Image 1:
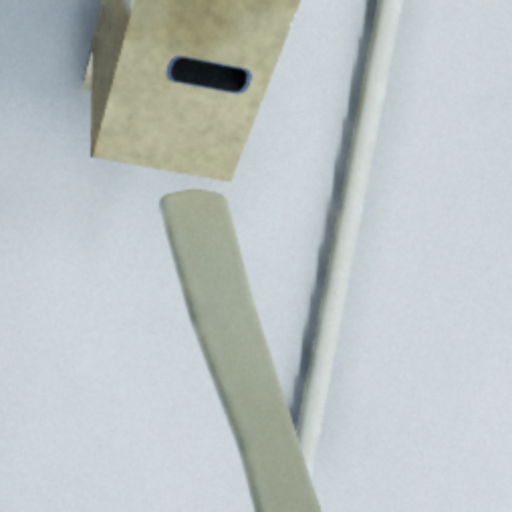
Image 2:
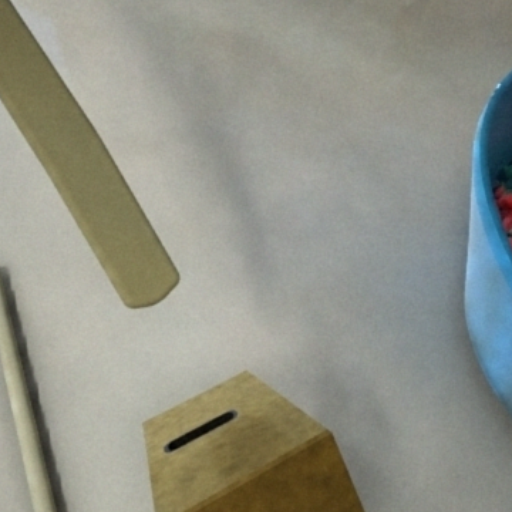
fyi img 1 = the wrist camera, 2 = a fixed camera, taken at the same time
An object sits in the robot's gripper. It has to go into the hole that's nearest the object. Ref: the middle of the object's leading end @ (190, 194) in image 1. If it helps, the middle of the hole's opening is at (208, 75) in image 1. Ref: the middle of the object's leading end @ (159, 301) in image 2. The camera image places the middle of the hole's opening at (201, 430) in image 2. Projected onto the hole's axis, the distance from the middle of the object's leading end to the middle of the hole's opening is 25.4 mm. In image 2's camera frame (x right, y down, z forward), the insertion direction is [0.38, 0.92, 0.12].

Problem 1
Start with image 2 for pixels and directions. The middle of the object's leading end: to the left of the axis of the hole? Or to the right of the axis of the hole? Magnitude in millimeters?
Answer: 2.8 mm right

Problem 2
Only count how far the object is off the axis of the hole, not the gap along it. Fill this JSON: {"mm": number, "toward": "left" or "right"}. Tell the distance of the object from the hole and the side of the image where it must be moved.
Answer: {"mm": 2.8, "toward": "left"}

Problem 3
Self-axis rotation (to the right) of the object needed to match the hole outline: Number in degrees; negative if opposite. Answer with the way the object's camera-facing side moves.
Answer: -8

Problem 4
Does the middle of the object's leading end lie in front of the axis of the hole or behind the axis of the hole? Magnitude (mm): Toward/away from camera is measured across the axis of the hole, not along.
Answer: 3.5 mm behind

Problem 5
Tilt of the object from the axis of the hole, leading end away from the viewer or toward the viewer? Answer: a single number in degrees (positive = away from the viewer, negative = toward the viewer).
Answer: 9

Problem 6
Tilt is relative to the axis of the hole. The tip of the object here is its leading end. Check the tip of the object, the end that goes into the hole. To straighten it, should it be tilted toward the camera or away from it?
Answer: Toward the camera

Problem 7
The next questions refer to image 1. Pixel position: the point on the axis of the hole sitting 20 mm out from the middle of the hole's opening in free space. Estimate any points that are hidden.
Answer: (211, 158)

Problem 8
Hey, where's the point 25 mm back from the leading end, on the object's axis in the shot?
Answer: (212, 290)

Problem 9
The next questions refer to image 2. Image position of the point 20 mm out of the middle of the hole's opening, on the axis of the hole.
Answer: (158, 335)

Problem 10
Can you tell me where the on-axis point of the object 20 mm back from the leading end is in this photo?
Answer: (107, 206)

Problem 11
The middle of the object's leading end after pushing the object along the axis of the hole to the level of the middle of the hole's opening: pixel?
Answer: (211, 418)

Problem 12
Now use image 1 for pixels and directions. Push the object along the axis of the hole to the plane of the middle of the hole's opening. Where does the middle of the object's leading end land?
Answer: (187, 88)

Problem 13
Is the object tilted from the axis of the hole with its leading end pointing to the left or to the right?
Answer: Left

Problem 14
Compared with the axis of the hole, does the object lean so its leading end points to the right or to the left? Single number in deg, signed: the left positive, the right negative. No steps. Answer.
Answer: 7
